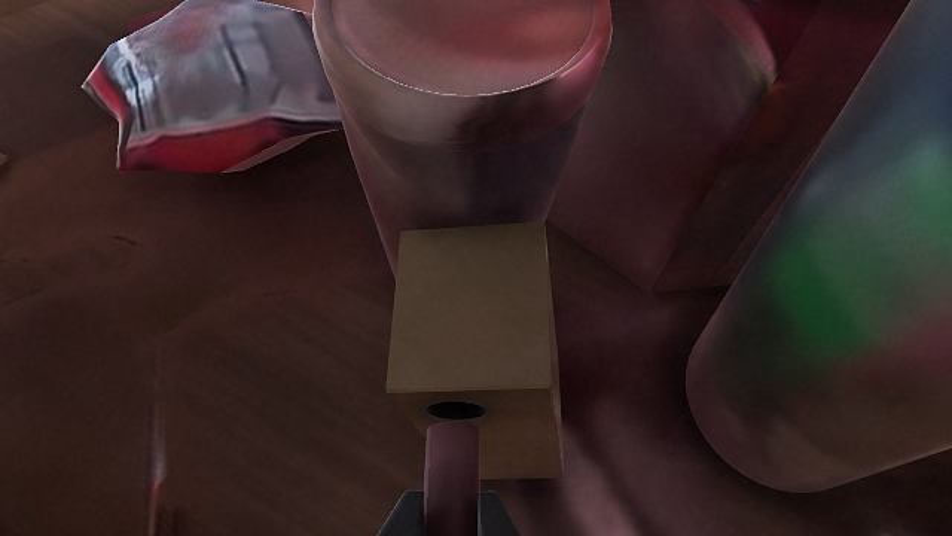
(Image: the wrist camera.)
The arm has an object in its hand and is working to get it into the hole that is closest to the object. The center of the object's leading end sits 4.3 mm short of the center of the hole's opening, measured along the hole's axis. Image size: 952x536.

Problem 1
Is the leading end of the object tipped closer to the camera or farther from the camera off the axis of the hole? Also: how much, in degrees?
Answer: 6° farther
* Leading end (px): [453, 430]
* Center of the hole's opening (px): [456, 411]
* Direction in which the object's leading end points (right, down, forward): [0.01, -0.81, 0.58]
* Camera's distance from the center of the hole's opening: 12.5 cm
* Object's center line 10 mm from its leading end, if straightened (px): [451, 486]
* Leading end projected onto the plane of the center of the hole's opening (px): [454, 408]
